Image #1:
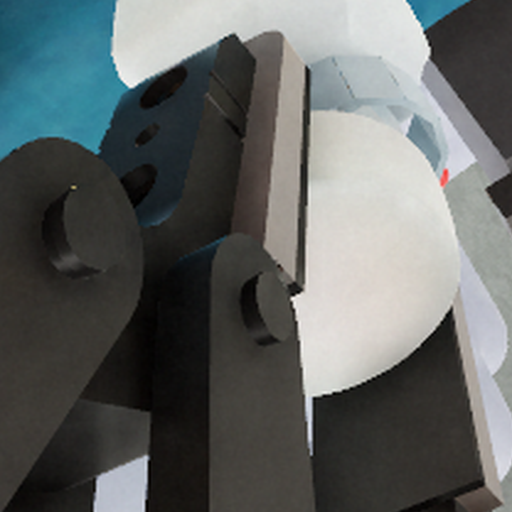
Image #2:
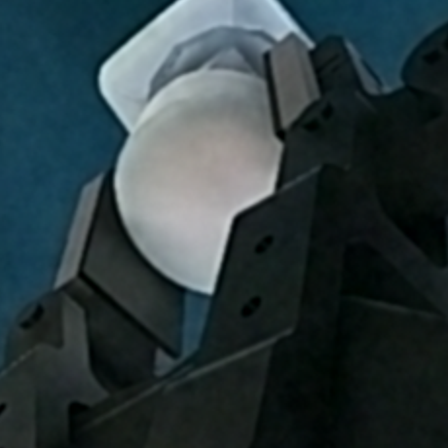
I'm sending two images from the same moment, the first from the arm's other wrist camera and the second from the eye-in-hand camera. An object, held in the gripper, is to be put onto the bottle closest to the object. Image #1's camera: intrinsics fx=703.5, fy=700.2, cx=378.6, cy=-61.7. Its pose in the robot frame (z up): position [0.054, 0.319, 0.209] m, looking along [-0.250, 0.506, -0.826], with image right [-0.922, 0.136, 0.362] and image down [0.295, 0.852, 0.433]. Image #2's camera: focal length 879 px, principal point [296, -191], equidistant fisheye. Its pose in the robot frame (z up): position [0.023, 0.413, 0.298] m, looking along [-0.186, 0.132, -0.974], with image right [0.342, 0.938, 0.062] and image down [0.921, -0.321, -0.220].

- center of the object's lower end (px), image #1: [309, 214]
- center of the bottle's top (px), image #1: [353, 180]
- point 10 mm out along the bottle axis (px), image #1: [377, 230]
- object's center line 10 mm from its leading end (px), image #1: [317, 268]
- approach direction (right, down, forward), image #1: [-0.36, -0.43, 0.83]
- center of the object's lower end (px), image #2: [227, 166]
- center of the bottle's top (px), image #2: [232, 112]
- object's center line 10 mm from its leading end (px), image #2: [220, 187]
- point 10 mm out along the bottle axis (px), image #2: [232, 119]
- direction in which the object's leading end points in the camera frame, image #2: [0.03, 0.03, 1.00]
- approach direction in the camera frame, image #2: [-0.06, 0.22, 0.97]
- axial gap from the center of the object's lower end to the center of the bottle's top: 6.0 mm
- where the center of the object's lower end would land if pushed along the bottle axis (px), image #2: [227, 160]
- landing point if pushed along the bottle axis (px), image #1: [297, 183]
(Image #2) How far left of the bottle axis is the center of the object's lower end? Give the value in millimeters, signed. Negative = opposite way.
0.9
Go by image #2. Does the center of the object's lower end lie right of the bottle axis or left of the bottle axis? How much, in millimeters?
0.9 mm left
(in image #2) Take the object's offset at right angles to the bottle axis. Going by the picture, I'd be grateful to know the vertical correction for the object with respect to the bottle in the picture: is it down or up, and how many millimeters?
Up, 9.1 mm
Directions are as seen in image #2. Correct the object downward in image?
No
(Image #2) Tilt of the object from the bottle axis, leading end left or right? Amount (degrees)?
5° right
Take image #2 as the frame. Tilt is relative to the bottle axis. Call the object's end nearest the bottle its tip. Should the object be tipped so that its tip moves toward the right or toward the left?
Its tip should move toward the left.
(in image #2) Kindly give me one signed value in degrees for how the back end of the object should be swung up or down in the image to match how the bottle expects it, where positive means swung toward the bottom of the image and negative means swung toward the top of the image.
-11°
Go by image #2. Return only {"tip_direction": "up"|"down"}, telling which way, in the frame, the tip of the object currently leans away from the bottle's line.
{"tip_direction": "up"}
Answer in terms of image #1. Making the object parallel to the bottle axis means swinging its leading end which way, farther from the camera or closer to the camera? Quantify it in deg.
9° closer
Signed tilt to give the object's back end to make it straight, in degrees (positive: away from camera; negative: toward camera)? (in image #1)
+9°
